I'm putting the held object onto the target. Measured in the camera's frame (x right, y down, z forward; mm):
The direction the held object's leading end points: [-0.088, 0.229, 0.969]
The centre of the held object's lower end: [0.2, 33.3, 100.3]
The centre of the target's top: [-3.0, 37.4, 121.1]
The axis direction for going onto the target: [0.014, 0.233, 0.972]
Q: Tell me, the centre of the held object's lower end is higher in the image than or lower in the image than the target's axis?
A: Lower
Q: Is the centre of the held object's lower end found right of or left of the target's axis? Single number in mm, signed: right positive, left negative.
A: +3.4
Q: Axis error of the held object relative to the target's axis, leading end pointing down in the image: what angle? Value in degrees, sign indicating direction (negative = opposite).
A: -0.2
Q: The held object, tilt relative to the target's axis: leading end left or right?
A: Left
